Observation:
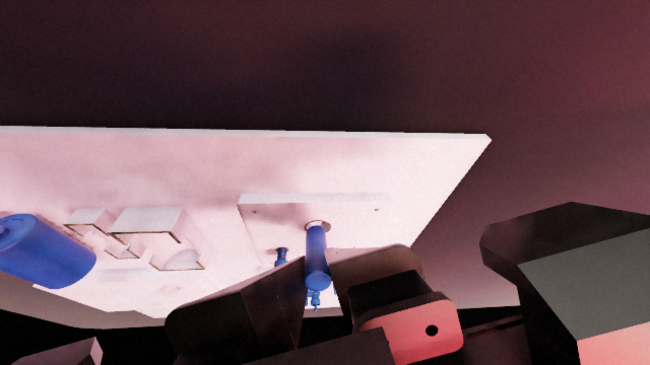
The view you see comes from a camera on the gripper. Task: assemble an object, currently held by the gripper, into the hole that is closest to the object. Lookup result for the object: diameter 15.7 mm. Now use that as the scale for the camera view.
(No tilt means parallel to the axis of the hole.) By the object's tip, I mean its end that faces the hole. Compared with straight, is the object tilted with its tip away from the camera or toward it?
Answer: It's tilted with its tip away from the camera.

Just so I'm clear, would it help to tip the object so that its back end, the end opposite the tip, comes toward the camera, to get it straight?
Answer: No
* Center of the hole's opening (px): (317, 227)
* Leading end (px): (315, 233)
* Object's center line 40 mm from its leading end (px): (317, 270)
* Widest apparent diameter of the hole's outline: 23 px
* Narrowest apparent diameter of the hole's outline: 12 px
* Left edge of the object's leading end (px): (305, 234)
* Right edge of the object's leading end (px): (325, 233)
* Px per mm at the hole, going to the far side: 0.6
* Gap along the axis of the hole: 5.4 mm
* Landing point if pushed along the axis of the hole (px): (315, 227)
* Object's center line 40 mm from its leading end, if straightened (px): (318, 287)
